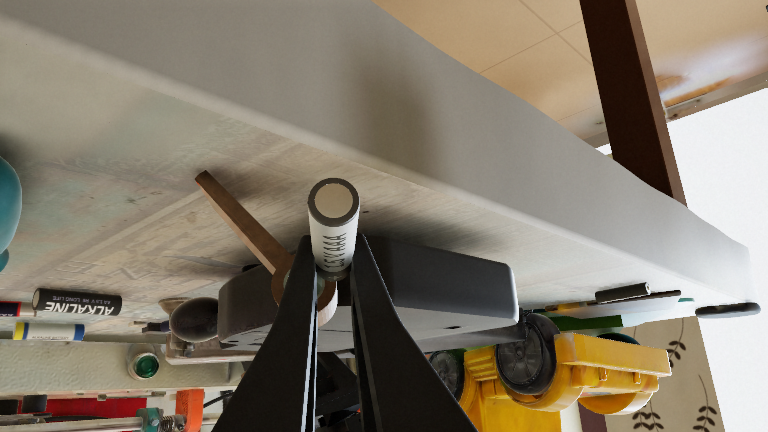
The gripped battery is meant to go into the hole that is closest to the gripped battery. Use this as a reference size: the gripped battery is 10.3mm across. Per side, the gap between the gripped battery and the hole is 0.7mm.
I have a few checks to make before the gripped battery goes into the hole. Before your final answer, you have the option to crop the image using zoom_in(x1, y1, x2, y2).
zoom_in(220, 210, 390, 380)
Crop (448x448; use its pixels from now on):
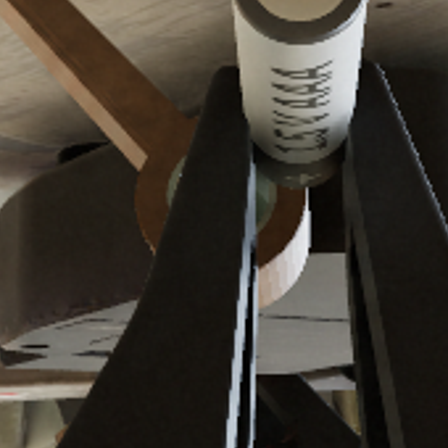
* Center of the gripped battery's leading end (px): (298, 145)
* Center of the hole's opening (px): (221, 193)
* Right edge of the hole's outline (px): (269, 194)
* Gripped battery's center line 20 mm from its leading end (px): (299, 80)
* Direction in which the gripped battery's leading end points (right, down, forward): [-0.09, 0.37, 0.93]

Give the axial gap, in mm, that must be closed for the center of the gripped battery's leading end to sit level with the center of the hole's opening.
Hard to tell from nearly end-on: about 26 to 46 mm. A side view would settle it.
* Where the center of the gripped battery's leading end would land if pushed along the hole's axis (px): (301, 211)

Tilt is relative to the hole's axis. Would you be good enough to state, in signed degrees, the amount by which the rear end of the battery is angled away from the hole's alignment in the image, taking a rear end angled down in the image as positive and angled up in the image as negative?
-2.7°

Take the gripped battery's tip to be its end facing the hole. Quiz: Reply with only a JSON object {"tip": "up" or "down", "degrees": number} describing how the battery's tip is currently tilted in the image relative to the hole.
{"tip": "down", "degrees": 2.7}

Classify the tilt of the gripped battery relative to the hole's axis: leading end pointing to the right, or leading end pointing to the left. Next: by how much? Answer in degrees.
Left, 0.7 degrees

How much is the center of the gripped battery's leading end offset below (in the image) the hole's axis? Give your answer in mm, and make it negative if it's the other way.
2.0

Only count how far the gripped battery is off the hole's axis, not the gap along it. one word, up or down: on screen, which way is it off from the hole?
down
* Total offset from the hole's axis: 10.1 mm
